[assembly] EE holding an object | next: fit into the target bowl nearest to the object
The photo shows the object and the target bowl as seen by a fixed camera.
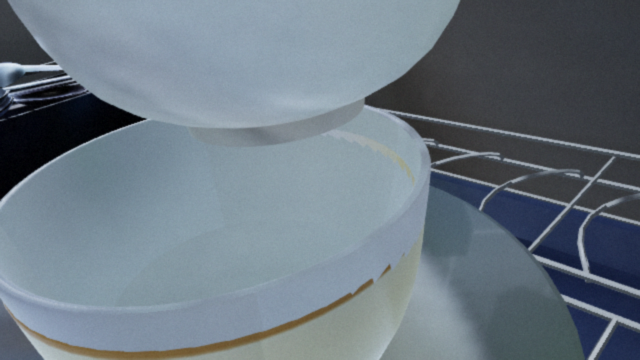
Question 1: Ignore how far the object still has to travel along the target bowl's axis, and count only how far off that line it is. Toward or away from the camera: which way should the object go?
Toward the camera
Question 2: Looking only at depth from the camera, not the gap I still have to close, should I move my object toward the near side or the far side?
Toward the near side.
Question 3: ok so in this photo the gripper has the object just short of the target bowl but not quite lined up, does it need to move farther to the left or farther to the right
farther to the left
